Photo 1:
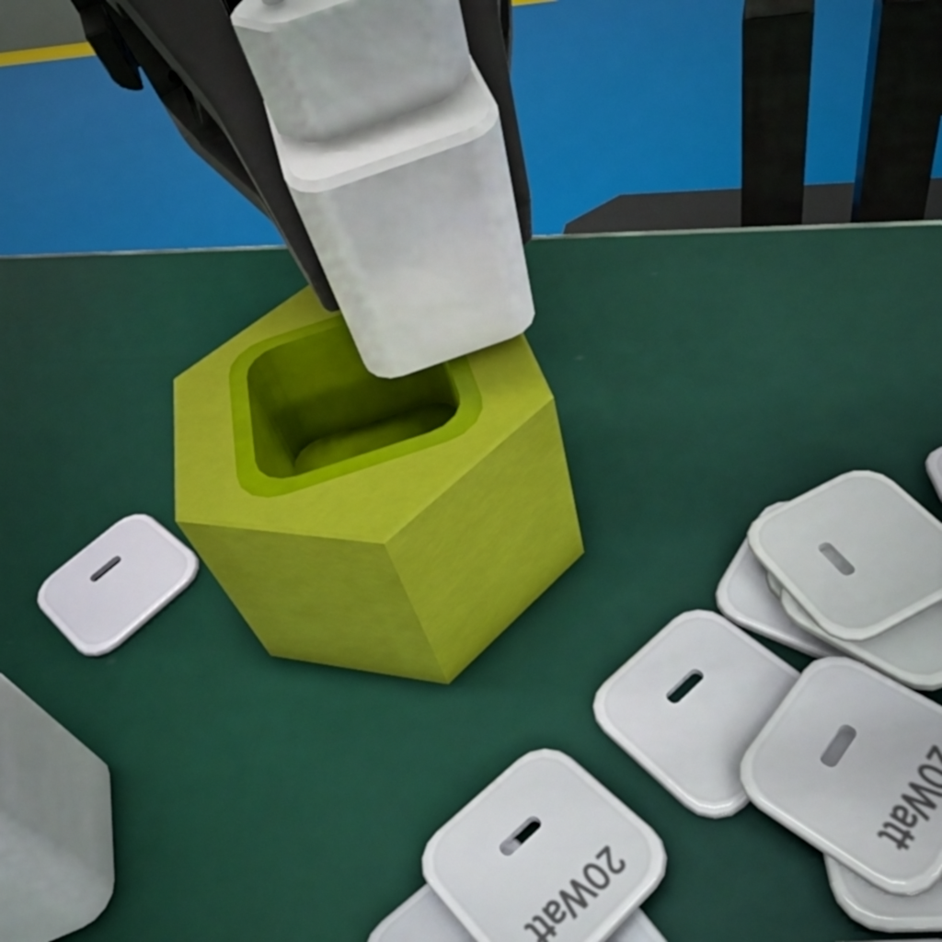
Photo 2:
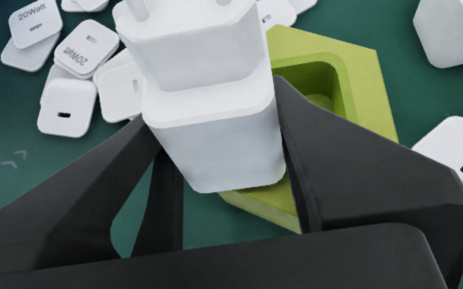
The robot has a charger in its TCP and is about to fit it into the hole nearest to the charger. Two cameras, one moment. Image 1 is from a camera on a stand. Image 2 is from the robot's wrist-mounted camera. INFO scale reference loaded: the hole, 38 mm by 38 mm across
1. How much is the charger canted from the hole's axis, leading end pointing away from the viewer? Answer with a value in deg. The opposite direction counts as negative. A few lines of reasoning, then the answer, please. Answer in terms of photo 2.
If it were straight, the charger would be seen about 22° from end-on
It's seen about 30° from end-on
Its back end leans 30 - 22 = 8° away from the viewer, so its leading end points toward the viewer
Answer: -8

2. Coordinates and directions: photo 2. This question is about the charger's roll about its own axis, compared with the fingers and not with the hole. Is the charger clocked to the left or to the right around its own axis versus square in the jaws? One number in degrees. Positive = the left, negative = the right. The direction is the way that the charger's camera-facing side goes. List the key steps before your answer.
Across its leading end, its midline runs from x=188, y=153 to x=281, y=139
Square in the fingers, that would run from x=188, y=153 to x=281, y=138
So it's rolled about 1° to the left
Answer: 1

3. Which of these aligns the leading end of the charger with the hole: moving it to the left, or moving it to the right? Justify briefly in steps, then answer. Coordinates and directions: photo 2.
Leading end at x=234, y=146, hole at x=290, y=112
Gap along the axis ≈ 4.1 mm
Pushed straight in, it lands at x=236, y=150
Its miss has a component of 62.1 px to the left
Scale that way ≈ 2.79 px/mm
Offset = 62.1 / 2.79 = 22.3 mm
Answer: right

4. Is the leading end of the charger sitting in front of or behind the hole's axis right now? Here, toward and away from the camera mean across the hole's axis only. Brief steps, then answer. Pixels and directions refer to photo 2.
Photo 2: leading end at x=234, y=146, hole at x=290, y=112
Photo 1: leading end at x=435, y=299, hole at x=347, y=385
Let g be the gap along the axis, d the offset away from photo 2's camera, and s the offset to the right in photo 2
s ≈ -22.2 mm
In photo 2 it looks -9.3 mm out along the axis: 0.41 g + 0.89 d + 0.17 s = -9.3
In photo 1 it looks 9.0 mm out along the axis: 0.78 g - 0.62 d - 0.03 s = 9.0
Solving: g = 4.2 mm, d = -8.1 mm
Answer: in front
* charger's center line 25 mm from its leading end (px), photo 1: x=403, y=195
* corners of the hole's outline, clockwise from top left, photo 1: x=244, y=356, x=424, y=298, x=468, y=419, x=257, y=488
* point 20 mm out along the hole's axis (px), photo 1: x=312, y=300
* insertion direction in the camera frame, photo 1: [0.21, 0.66, 0.72]
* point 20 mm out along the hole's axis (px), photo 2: x=286, y=85
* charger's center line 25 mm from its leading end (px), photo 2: x=219, y=106
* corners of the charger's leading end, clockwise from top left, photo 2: x=188, y=114, x=276, y=100, x=288, y=183, x=189, y=196
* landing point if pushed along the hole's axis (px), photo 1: x=440, y=316

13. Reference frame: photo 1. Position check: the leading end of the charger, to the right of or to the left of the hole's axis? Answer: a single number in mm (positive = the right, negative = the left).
21.0

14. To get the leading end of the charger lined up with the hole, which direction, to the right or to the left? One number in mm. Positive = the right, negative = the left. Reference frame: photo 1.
-21.0
